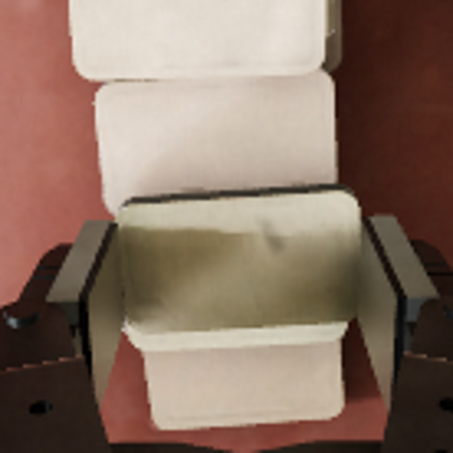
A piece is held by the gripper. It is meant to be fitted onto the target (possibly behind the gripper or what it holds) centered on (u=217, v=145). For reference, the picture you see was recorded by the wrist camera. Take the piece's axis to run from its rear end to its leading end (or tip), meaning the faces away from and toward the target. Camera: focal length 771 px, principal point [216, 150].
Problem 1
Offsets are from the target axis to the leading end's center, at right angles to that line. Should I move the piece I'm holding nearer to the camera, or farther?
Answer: I should move it nearer.

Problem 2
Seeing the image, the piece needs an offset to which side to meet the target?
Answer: The left

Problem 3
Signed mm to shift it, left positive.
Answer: 4.7 mm

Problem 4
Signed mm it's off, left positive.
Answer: -4.7 mm

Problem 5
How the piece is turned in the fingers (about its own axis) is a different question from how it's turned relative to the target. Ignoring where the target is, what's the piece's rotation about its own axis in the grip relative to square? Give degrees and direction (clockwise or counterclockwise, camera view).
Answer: 3.1° counterclockwise

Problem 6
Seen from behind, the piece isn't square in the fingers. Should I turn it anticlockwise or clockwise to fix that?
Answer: clockwise

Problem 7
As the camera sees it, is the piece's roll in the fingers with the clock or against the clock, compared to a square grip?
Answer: against the clock
